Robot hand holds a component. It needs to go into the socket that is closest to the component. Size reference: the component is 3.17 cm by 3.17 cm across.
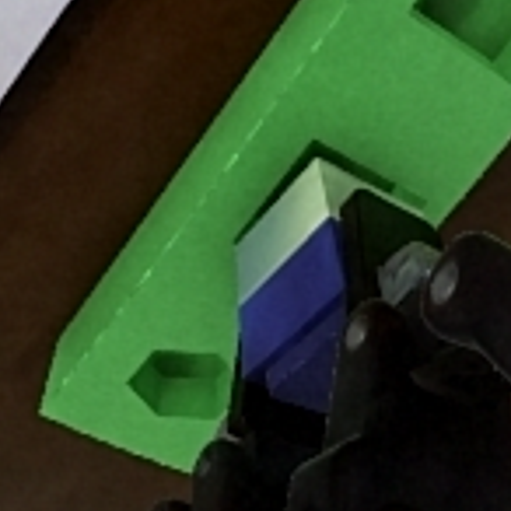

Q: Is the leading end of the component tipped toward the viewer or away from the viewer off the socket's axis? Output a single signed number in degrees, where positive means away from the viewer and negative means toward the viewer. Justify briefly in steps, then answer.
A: Leading end at (329, 229)
20 mm back along its center line: (342, 291)
If it were straight, that would be at (341, 283)
The difference has a component of 8.3 px away from the viewer
At about 3.47 px/mm, that's 8.3 / 3.47 = 2.4 mm
Its tail end leans asin(2.4 / 20) = 7° that way, so its leading end points toward the viewer
Answer: -7

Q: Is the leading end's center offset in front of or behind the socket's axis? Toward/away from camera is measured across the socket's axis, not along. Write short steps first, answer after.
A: Leading end at (329, 229), socket at (330, 223)
Gap along the axis ≈ 5.4 mm
Pushed straight in, it lands at (326, 217)
Its miss has a component of 7.4 px toward the viewer
Scale that way ≈ 3.31 px/mm
Offset = 7.4 / 3.31 = 2.2 mm
Answer: In front
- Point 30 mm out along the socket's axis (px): (349, 303)
